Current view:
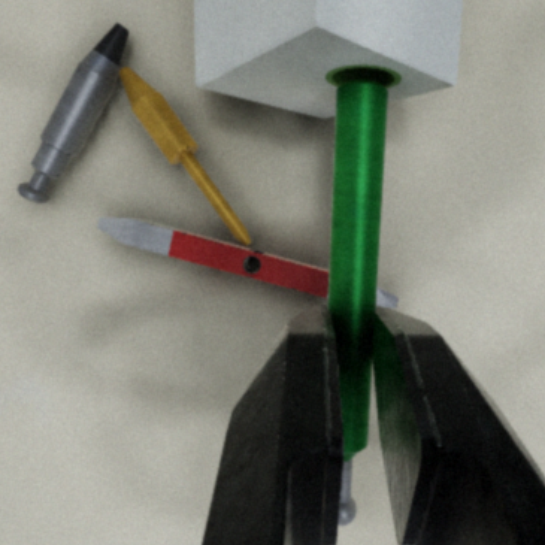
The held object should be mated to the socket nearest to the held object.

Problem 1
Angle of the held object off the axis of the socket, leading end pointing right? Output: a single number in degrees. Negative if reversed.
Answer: 0.4
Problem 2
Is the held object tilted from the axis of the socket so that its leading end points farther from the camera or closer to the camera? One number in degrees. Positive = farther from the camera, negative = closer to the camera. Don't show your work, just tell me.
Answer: 0.7
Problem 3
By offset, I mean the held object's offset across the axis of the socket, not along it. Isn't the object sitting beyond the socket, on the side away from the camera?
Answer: Yes
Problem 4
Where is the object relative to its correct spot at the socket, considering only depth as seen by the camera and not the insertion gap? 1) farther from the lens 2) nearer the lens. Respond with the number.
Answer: 1
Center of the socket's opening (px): (363, 79)
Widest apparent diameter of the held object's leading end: 52 px
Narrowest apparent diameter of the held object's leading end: 17 px
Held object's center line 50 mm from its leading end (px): (351, 300)
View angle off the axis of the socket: 72.2 degrees
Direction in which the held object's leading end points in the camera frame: [0.04, -0.99, -0.14]
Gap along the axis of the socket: 0.10 cm
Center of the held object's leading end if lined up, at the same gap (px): (363, 83)
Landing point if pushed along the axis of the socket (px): (362, 82)
